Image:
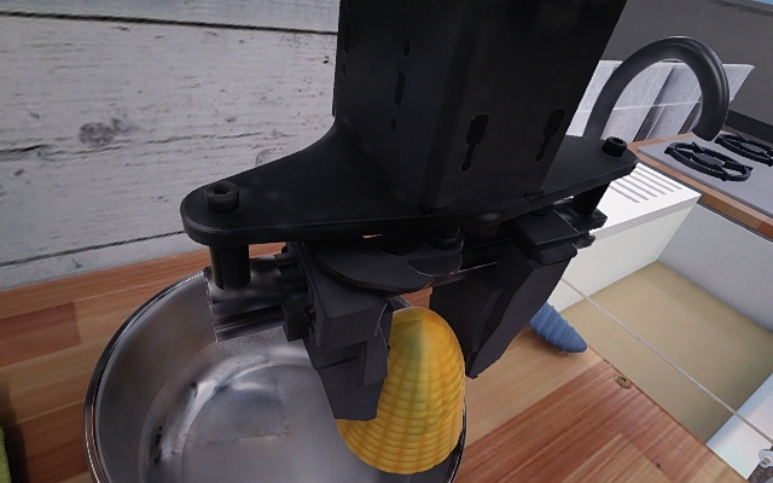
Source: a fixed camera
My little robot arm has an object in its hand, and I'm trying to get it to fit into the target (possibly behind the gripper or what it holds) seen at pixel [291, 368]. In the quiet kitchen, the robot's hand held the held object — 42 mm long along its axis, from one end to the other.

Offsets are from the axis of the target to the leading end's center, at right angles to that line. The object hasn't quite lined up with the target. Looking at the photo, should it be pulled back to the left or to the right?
It should be pulled back to the left.
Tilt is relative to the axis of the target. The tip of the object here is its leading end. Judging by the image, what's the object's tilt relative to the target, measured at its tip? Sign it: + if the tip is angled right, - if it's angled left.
2.4°
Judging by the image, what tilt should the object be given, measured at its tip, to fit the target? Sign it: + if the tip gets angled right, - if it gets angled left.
-2.4°
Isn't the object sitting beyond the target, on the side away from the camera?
No
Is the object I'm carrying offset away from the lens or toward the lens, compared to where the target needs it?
It's offset toward the lens.
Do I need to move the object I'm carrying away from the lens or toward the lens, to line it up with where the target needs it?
I need to move it away from the lens.
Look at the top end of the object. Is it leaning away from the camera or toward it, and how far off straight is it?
Toward the camera, 4.1 degrees
